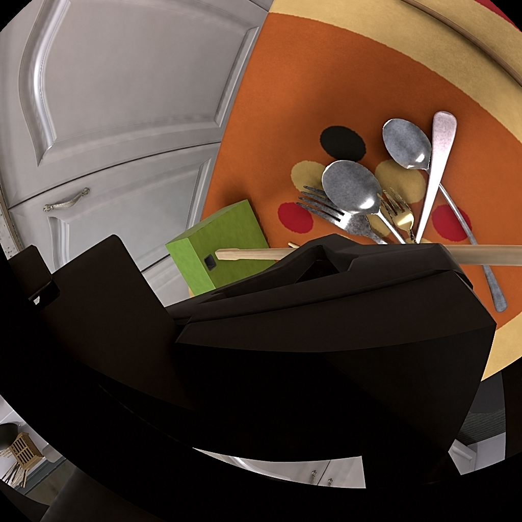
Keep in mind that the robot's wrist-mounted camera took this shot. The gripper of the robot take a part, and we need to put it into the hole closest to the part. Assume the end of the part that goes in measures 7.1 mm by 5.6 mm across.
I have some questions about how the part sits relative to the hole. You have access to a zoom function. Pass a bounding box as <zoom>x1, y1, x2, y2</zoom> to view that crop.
<zoom>160, 200, 260, 300</zoom>
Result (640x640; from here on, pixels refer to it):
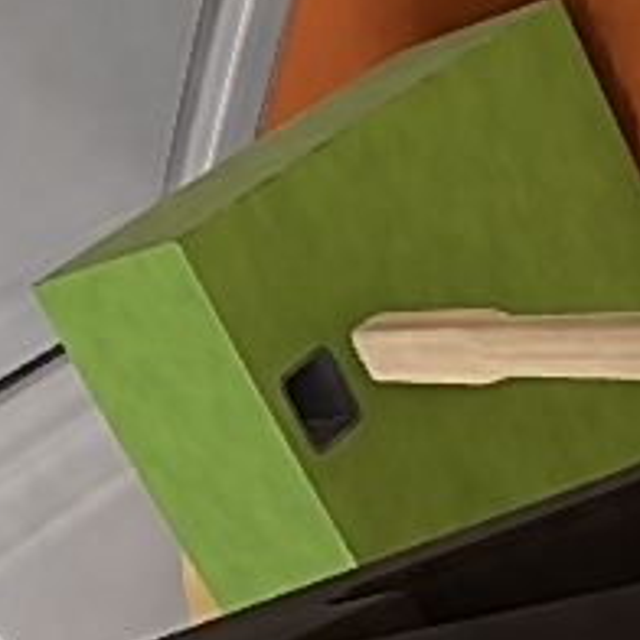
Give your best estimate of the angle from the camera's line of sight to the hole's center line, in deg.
39
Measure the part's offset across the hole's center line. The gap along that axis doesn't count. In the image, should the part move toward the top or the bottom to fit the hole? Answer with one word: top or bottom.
bottom
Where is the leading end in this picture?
(375, 346)
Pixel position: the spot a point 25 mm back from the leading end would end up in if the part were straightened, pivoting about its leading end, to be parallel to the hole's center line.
(524, 320)
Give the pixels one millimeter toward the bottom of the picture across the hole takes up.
7.8
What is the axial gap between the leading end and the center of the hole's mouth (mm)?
13.5
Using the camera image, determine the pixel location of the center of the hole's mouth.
(321, 399)
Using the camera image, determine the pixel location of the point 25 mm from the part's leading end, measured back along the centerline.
(478, 346)
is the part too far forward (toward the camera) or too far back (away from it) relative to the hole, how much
too far forward, 1.3 mm
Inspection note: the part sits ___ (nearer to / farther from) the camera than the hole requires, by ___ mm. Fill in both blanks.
Nearer to, 1.3 mm
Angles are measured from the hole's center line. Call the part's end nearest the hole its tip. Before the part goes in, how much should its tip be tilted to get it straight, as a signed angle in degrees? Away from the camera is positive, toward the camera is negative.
-15°
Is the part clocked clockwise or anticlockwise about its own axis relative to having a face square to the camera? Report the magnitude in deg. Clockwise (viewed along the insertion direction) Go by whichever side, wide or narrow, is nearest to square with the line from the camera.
30 deg anticlockwise
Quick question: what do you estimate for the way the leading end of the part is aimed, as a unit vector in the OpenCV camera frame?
[-0.59, -0.02, 0.81]
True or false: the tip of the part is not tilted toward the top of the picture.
False
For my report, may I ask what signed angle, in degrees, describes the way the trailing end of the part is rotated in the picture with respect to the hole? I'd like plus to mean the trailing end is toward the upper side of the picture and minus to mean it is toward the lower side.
-5°
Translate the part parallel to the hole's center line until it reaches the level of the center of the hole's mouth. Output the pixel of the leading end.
(306, 359)
